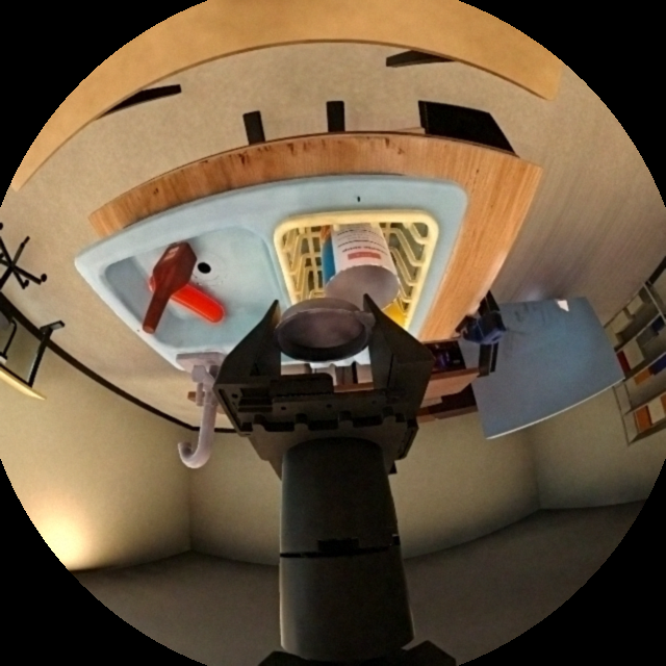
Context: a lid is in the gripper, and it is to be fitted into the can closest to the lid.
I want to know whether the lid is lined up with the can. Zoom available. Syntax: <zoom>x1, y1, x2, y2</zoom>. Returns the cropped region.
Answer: <zoom>230, 200, 500, 470</zoom>
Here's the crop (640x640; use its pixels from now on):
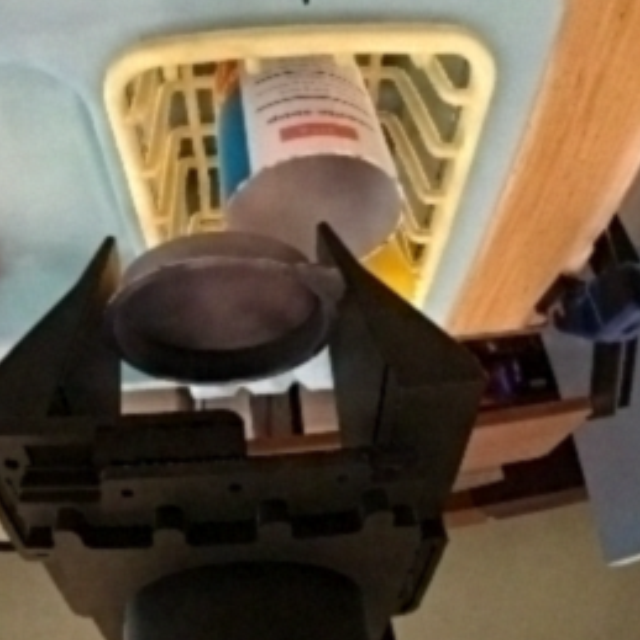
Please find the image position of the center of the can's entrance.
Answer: (314, 220)
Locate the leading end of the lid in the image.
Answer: (219, 298)
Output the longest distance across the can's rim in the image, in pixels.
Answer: 178
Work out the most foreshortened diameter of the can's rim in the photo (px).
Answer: 118
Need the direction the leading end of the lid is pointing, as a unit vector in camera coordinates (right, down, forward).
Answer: [-0.06, -0.83, 0.55]
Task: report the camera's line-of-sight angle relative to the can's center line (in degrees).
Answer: 49
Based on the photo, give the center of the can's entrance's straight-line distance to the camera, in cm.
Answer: 19.6 cm
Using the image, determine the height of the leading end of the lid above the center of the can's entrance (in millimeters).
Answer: 33.3
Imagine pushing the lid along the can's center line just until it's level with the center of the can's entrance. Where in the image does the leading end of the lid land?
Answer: (215, 214)
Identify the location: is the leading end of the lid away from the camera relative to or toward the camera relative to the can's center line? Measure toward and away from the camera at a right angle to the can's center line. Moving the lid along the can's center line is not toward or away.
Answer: toward
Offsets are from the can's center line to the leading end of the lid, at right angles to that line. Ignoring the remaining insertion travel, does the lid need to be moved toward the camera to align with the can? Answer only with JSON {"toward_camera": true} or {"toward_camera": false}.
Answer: {"toward_camera": false}
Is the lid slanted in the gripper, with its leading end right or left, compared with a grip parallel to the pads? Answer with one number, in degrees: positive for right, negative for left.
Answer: 0
